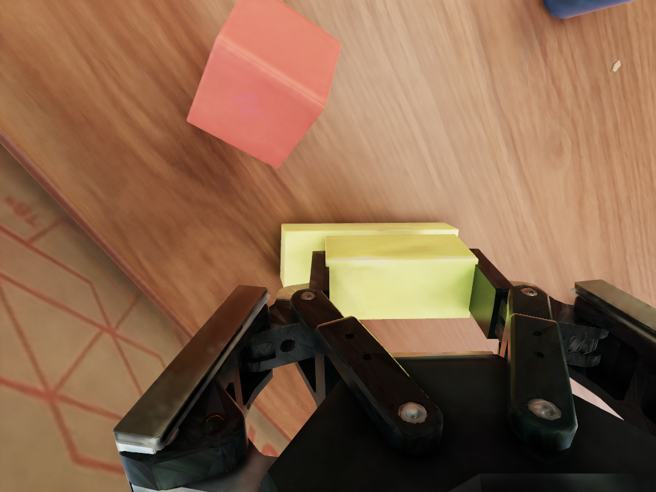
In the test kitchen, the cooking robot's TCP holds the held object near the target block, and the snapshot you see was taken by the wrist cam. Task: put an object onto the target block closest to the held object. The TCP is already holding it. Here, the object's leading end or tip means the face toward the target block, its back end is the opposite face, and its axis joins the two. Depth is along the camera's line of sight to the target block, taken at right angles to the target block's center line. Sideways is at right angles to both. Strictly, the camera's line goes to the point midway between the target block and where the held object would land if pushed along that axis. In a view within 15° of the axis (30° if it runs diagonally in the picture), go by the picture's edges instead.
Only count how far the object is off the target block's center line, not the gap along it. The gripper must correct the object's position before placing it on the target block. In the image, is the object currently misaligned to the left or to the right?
To the right

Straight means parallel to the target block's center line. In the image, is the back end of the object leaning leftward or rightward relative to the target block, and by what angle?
Leftward, 12°

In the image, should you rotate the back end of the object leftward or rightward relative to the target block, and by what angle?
Rightward, 12°

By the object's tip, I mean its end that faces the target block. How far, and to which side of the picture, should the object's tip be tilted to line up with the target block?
12° to the left

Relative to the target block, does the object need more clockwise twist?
Yes.

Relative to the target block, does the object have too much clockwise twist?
No.

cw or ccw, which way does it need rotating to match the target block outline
cw
